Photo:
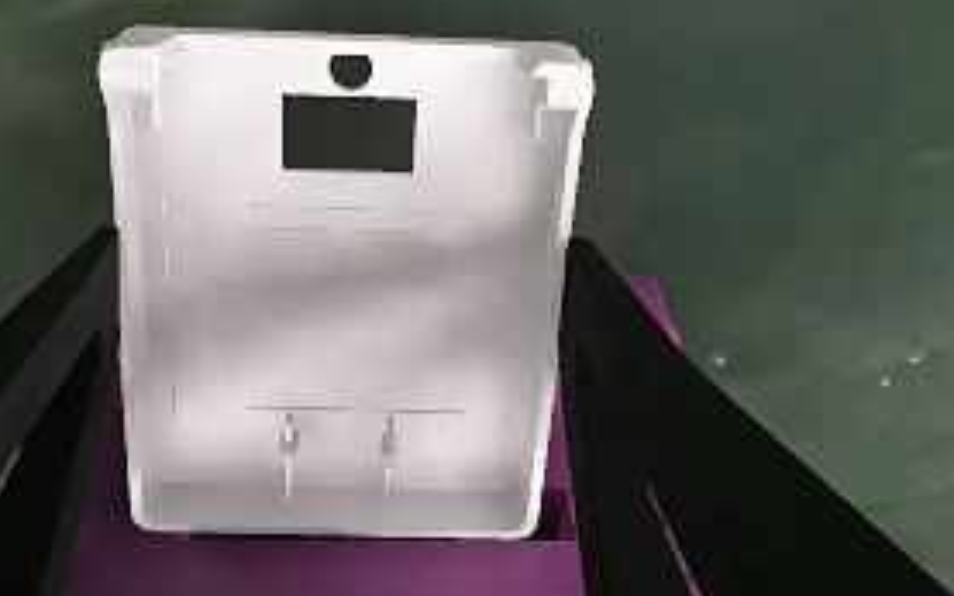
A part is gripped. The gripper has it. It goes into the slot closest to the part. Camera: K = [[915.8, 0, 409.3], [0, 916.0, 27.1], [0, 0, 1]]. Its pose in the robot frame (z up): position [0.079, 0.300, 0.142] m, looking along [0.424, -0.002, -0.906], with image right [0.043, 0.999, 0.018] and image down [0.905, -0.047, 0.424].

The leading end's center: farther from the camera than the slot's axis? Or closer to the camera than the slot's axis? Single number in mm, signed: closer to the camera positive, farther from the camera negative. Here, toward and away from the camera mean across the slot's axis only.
0.7

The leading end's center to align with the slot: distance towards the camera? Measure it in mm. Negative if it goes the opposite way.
-0.7

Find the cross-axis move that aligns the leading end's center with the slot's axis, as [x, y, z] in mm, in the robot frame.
[0.5, 6.8, -0.9]

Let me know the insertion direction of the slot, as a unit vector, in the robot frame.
[1.00, -0.07, 0.00]

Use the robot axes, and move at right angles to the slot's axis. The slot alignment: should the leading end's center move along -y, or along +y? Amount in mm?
6.8 mm +y

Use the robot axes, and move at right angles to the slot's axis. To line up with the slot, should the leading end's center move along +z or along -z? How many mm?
0.9 mm -z

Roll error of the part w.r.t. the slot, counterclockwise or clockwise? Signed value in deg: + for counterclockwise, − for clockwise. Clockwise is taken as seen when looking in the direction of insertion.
0

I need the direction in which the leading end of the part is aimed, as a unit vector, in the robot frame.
[0.99, -0.09, 0.08]

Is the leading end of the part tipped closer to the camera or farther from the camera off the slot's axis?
Closer
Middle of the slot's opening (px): (376, 512)
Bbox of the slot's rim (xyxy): [172, 485, 577, 540]
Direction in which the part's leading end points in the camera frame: [-0.05, 0.94, 0.35]
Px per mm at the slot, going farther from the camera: 5.2

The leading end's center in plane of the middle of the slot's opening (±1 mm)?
Yes
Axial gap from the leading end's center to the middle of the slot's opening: 0.9 mm
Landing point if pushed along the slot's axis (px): (337, 516)
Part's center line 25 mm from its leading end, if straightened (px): (336, 407)
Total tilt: 5°
